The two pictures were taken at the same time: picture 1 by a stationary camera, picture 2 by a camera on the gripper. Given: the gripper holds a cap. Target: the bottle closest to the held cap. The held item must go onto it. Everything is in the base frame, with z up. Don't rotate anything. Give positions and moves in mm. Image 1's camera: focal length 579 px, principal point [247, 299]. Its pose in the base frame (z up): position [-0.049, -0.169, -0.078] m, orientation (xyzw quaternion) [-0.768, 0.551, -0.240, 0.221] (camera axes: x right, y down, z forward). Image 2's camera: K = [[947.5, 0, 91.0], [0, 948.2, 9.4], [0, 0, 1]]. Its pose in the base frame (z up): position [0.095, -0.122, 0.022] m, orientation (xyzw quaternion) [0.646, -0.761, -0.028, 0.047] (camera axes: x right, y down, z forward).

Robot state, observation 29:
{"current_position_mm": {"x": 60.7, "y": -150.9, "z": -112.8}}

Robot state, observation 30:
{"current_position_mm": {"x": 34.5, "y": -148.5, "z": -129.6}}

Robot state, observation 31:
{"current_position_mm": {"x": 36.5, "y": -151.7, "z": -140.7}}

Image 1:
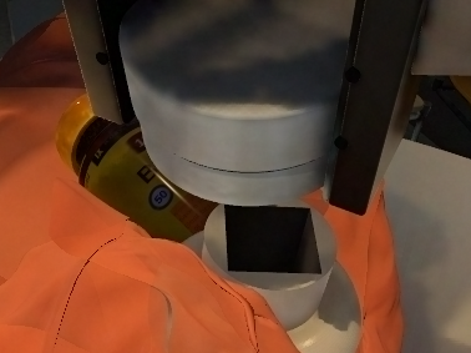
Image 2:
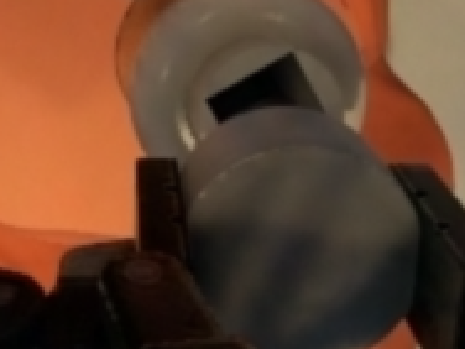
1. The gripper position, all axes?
{"x": 36.5, "y": -151.7, "z": -140.7}
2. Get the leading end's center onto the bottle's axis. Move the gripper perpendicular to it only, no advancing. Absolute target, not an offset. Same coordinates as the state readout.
{"x": 44.0, "y": -159.1, "z": -140.7}
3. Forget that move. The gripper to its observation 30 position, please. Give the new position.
{"x": 34.5, "y": -148.5, "z": -129.6}
